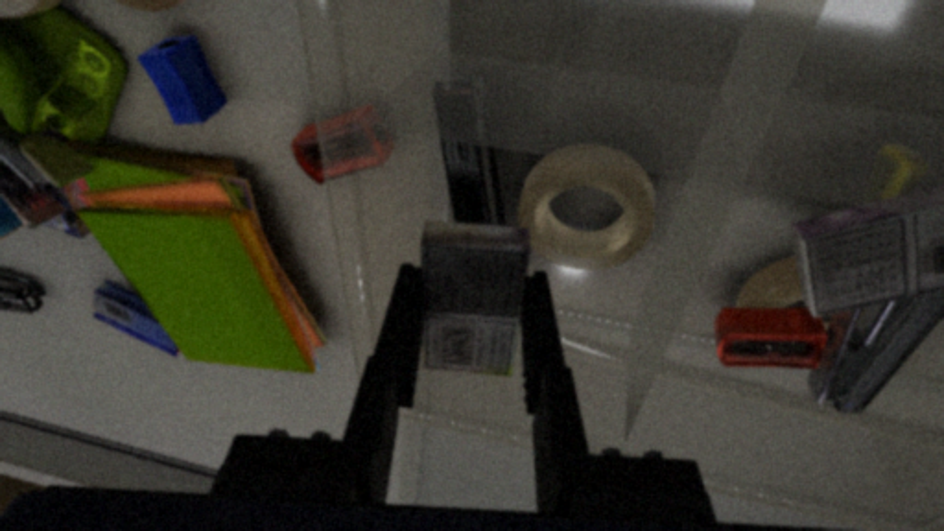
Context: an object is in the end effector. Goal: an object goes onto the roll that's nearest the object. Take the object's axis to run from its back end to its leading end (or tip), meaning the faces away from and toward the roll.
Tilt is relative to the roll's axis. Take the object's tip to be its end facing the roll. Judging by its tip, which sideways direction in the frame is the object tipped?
Left
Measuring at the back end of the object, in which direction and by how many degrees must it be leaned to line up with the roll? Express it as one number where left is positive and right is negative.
+9°
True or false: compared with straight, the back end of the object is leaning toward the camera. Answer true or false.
true
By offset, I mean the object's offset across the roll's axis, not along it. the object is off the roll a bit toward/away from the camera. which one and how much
away, 3.1 mm
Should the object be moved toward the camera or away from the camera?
toward the camera
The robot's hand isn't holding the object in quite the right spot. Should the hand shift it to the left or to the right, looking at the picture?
It should shift it to the right.
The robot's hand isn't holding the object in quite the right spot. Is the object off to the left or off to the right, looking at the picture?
It's off to the left.
